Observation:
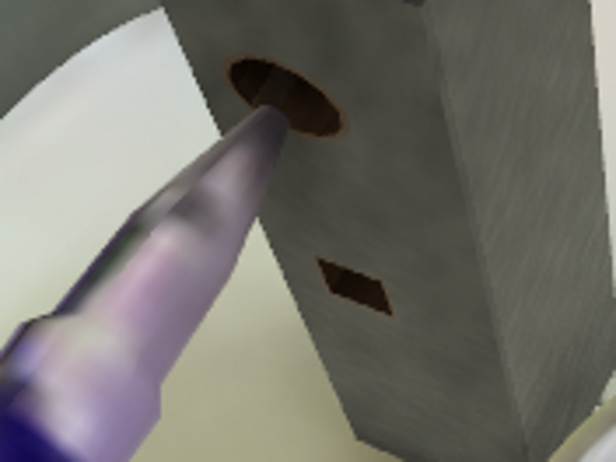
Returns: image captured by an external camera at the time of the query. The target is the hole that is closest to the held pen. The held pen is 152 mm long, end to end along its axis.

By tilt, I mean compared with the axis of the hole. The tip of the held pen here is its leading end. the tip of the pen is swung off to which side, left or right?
right
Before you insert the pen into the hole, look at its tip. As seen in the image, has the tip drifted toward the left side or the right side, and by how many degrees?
The right side, 3 degrees
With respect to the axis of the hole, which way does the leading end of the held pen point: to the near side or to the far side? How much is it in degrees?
far side, 6 deg
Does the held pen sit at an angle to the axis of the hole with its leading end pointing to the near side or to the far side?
far side
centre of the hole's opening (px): (284, 99)
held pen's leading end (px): (274, 116)
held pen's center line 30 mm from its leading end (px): (61, 418)
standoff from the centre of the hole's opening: 2 mm
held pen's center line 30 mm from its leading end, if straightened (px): (74, 439)
